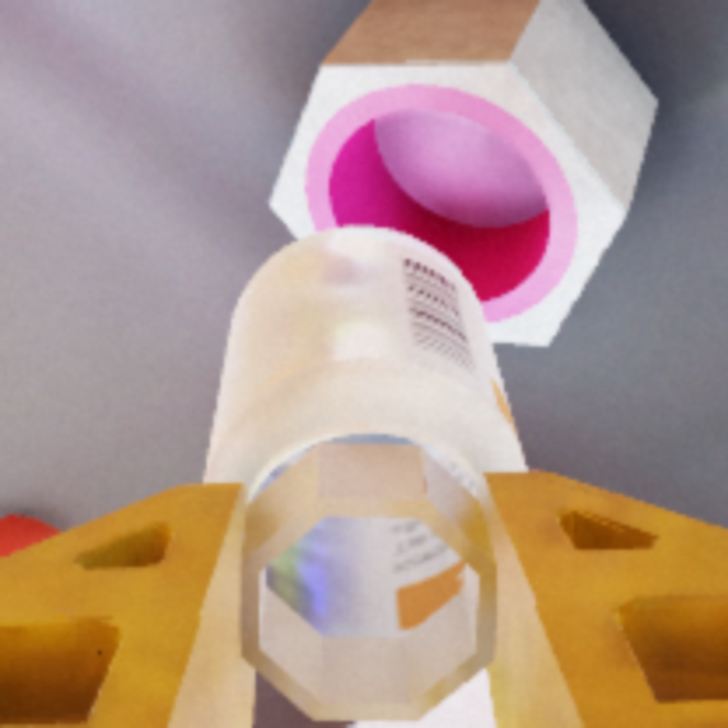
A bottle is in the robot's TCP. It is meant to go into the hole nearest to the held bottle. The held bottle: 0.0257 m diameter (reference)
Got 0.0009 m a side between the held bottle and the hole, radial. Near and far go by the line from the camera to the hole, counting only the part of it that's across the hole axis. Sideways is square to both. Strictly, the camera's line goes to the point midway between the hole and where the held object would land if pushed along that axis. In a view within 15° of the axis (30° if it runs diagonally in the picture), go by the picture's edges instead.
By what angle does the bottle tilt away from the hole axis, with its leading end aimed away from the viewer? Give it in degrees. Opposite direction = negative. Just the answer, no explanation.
21

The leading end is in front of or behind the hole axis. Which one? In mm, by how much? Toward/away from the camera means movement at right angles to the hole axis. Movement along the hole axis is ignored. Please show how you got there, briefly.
Leading end at (357, 341), hole at (436, 210)
Gap along the axis ≈ 29.2 mm
Pushed straight in, it lands at (436, 191)
Its miss has a component of 16.3 px toward the viewer
Scale that way ≈ 6.74 px/mm
Offset = 16.3 / 6.74 = 2.4 mm
Answer: 2.4 mm in front

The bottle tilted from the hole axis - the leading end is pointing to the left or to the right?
left

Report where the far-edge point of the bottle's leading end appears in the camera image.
(313, 448)

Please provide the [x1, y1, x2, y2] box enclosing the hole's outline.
[329, 109, 550, 303]

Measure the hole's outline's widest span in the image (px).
230

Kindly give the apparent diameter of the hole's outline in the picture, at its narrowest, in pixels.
184

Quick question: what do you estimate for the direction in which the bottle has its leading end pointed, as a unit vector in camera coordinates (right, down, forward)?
[0.00, -0.25, 0.97]

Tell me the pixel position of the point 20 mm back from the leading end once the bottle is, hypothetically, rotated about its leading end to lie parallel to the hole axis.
(284, 481)

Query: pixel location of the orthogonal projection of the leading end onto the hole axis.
(358, 361)
